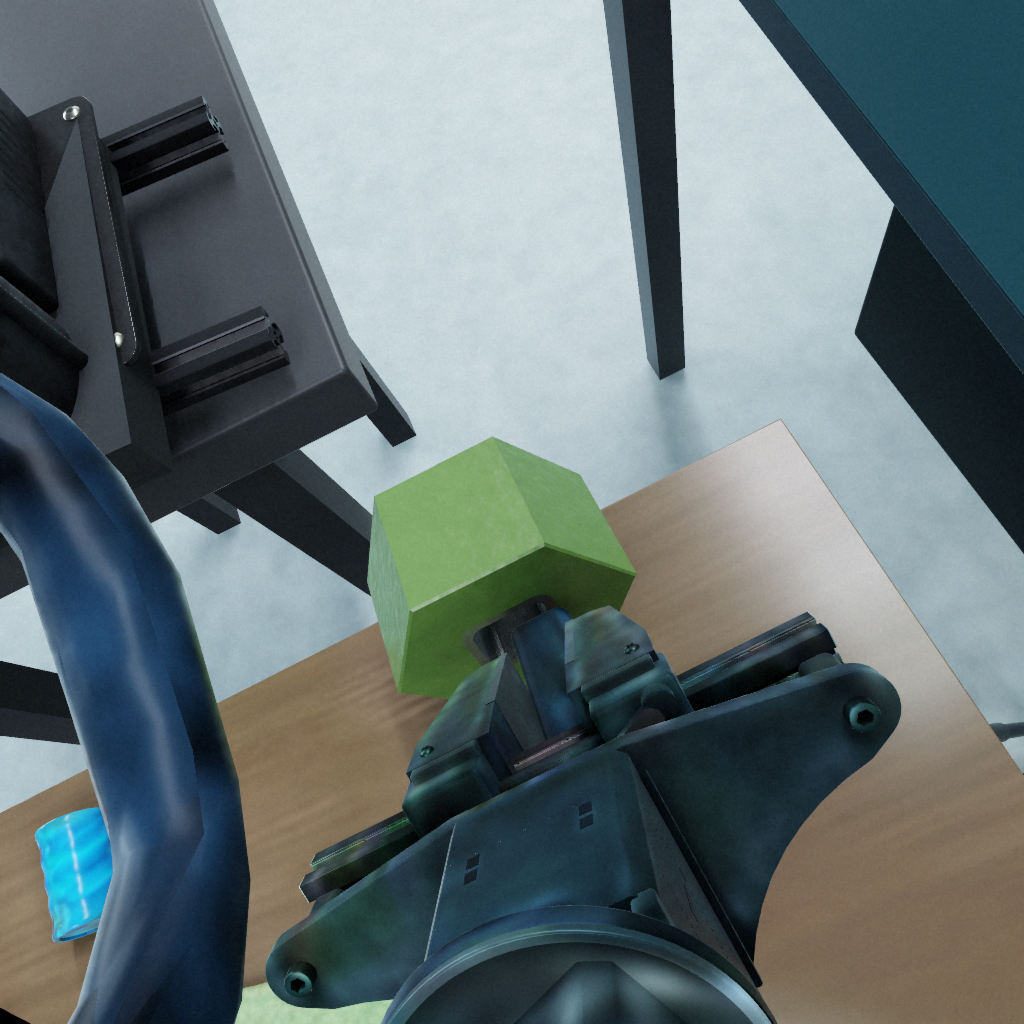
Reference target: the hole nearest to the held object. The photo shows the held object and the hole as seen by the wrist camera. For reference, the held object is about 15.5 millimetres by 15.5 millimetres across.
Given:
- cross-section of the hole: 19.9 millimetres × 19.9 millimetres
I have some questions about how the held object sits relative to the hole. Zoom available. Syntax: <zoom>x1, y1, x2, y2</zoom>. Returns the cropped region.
<zoom>390, 520, 680, 810</zoom>
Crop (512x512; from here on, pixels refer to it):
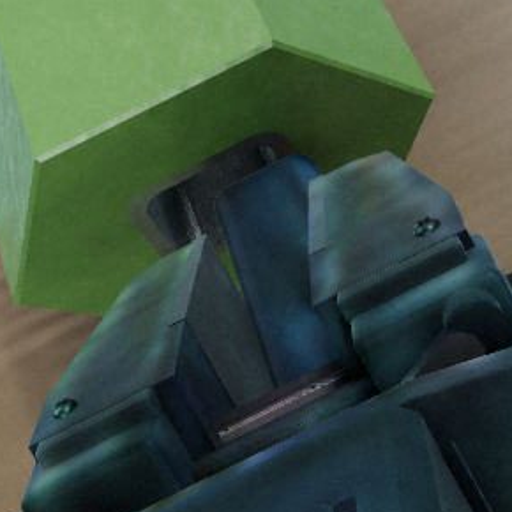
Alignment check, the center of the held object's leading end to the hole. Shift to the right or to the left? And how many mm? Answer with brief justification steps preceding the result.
Leading end at (273, 191), hole at (224, 202)
Gap along the axis ≈ 3.2 mm
Pushed straight in, it lands at (265, 173)
Its miss has a component of 48.6 px to the right
Scale that way ≈ 7.05 px/mm
Offset = 48.6 / 7.05 = 6.9 mm
Final answer: left, 6.9 mm
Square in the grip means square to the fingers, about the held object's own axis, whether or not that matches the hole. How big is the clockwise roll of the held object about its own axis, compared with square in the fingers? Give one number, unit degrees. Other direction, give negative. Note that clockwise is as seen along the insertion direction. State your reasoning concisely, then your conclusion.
Across its leading end, its midline runs from (226, 215) to (320, 168)
Square in the fingers, that would run from (227, 215) to (319, 168)
So it's rolled about 1° clockwise
Final answer: 1
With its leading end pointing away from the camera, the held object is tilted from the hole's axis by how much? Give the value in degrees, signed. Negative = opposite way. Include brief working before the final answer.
If it were straight, the held object would be seen about 59° from end-on
It's seen about 53° from end-on
Its back end leans 59 - 53 = 6° nearer to the camera, so its leading end points further from the camera
Final answer: 6
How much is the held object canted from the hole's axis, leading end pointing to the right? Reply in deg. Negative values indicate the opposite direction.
3
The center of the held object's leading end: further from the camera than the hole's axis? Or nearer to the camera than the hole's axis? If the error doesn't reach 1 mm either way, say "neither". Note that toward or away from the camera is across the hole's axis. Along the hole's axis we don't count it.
nearer
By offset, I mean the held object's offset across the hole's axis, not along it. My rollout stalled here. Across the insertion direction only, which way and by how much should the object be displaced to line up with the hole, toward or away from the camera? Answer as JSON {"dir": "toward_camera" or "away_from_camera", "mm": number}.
{"dir": "away_from_camera", "mm": 2.8}
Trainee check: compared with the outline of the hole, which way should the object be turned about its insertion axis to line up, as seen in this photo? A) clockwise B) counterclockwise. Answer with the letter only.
A
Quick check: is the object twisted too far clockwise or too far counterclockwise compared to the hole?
counterclockwise
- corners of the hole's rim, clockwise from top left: (138, 203), (267, 138), (305, 201), (185, 261)
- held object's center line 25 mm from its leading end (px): (329, 340)
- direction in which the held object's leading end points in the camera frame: [-0.26, -0.65, 0.71]
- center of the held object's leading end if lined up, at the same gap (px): (232, 220)
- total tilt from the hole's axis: 7 degrees
